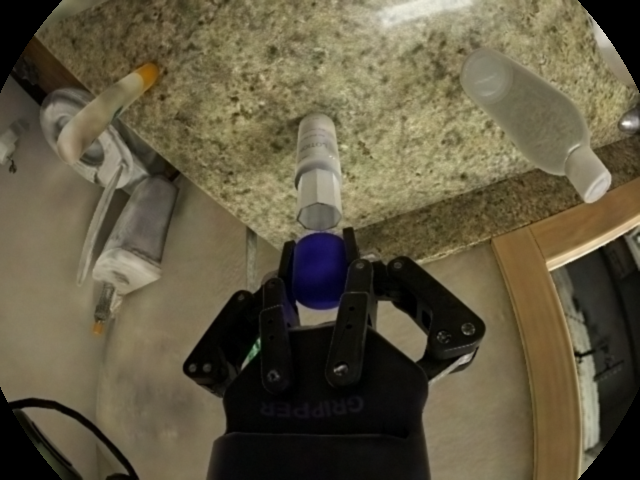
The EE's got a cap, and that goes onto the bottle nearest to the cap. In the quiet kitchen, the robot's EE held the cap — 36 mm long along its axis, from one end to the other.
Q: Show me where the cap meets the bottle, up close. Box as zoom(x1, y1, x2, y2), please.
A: zoom(250, 180, 430, 360)
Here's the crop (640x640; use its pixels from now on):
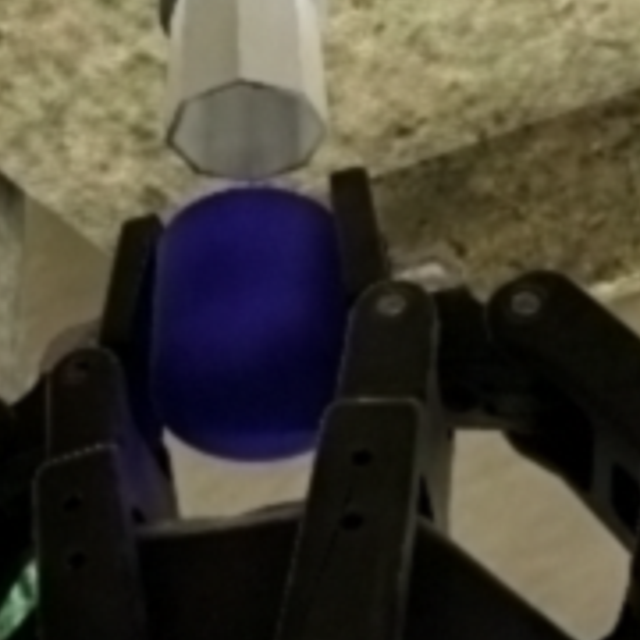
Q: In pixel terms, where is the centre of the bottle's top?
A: [246, 135]
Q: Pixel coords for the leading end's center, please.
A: [253, 259]
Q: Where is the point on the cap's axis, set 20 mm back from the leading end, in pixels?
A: [256, 343]
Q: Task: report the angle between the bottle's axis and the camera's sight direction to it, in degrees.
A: 51
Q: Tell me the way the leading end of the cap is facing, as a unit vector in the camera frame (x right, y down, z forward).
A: [-0.02, -0.68, 0.73]
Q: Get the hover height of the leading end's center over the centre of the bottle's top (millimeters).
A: 17.5
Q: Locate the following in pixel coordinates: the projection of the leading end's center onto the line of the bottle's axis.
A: [249, 214]
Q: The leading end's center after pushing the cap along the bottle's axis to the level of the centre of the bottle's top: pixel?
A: [250, 183]
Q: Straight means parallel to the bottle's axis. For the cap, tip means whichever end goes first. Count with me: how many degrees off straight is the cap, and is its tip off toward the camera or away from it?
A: 13 degrees, away from the camera.
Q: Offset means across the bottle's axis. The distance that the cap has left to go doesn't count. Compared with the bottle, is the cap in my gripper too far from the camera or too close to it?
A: It's too far from the camera.
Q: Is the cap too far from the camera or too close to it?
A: Too far from the camera, by 15.0 mm.
